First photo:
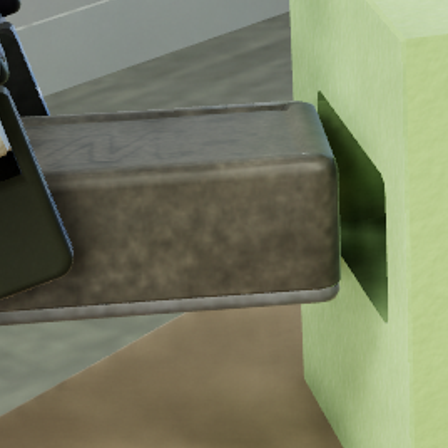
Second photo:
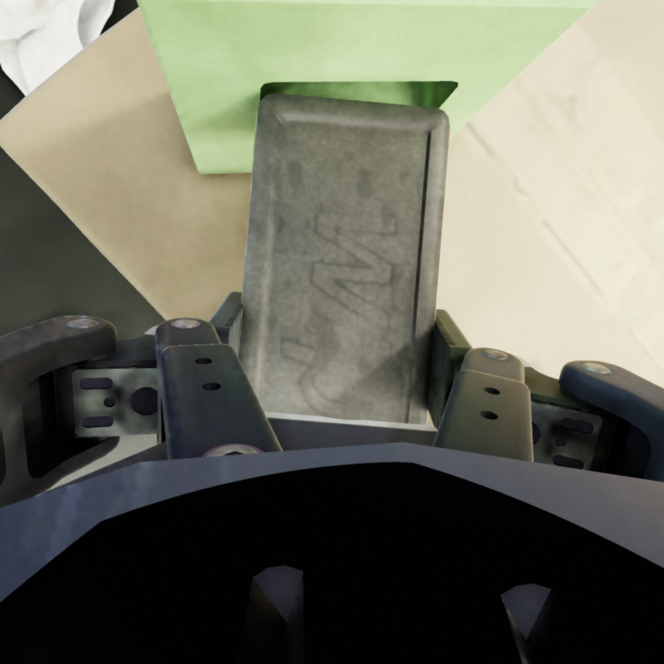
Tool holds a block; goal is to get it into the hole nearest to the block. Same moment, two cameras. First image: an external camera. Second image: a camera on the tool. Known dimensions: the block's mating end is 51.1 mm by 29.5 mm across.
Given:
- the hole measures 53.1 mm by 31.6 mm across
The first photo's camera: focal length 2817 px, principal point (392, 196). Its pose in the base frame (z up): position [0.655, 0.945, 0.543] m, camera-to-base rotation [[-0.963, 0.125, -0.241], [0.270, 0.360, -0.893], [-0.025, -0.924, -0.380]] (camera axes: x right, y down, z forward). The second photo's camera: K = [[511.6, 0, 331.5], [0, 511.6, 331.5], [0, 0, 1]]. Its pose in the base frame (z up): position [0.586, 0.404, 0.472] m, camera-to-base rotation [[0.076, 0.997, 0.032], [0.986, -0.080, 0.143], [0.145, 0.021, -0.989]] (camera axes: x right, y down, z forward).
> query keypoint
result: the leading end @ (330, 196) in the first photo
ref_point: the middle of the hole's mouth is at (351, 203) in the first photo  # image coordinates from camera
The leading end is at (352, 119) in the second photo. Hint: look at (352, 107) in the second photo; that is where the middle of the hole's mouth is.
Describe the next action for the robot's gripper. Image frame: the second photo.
Tilt the block's back end 8.7° right and 2.1° away from the camera, pivoting on its leading end. Turn it 7.1° clockwise, as seen from its back end. Move the block 2 mm away from the camera. Then guide it straight in.
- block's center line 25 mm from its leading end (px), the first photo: (206, 205)
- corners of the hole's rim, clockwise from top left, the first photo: (316, 85), (385, 179), (388, 329), (321, 225)
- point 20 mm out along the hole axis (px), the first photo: (254, 216)
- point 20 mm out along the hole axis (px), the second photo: (358, 177)
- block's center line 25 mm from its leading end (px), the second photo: (345, 207)
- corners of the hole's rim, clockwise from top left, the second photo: (260, 82), (462, 80), (423, 126), (258, 129)
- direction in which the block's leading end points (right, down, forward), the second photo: [0.08, -1.00, -0.01]
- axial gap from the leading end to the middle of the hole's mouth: 4 mm
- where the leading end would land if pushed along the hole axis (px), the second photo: (351, 104)
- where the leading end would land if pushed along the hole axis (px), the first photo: (350, 194)
